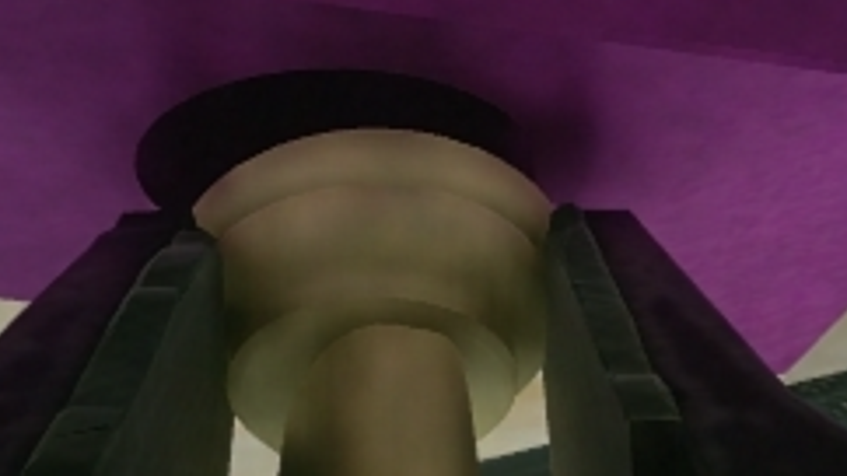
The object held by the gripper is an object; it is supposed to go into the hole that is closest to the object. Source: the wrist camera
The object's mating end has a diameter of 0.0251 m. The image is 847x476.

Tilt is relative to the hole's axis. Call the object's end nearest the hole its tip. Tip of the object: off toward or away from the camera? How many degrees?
Away, 12°

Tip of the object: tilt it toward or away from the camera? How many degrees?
Toward, 12°

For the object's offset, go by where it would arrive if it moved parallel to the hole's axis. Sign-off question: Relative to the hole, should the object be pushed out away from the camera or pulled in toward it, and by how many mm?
In toward the camera, 1.6 mm

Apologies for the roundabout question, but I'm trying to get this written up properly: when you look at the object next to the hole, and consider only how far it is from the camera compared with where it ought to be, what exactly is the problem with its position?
It's too far from the camera

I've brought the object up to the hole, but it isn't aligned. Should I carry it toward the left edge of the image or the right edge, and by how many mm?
The left edge, 2.4 mm

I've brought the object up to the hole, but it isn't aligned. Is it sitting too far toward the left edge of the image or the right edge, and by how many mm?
The right edge, 2.4 mm
